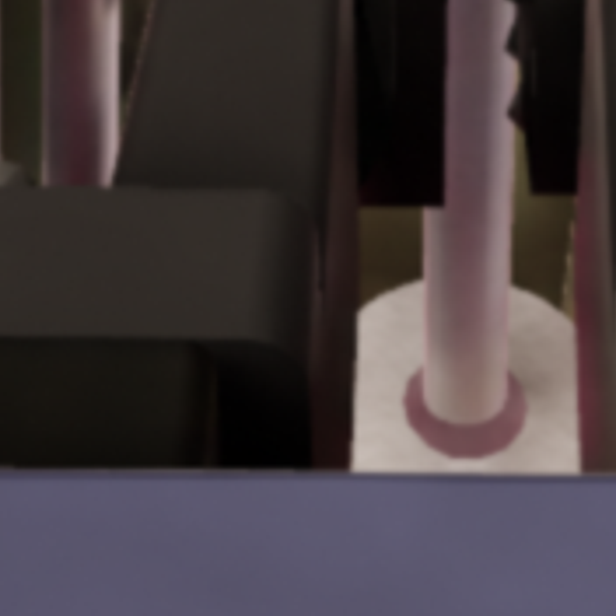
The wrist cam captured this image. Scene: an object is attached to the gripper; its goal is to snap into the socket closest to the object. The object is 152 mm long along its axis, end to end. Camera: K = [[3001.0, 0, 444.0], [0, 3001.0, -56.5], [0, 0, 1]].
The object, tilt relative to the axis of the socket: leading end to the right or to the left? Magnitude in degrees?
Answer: 7° right
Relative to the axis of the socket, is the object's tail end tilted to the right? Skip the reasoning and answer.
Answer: No
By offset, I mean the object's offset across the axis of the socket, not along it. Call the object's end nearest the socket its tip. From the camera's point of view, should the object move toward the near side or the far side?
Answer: Toward the far side.
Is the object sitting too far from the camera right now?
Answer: No
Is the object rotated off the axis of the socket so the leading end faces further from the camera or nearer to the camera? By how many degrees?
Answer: 18° nearer
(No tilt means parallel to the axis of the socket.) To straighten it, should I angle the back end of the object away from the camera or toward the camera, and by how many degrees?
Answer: Toward the camera, 18 degrees
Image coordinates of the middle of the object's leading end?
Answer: [464, 397]
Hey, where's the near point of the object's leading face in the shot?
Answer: [458, 424]
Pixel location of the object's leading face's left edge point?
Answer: [423, 394]
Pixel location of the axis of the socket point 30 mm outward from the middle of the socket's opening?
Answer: [515, 112]
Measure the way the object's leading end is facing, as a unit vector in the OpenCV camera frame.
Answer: [0.00, 0.84, 0.54]
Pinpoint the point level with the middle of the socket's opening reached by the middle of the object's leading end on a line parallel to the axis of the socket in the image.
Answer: [460, 418]
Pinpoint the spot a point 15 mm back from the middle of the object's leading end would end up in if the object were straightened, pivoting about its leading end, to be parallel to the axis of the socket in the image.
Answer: [488, 259]
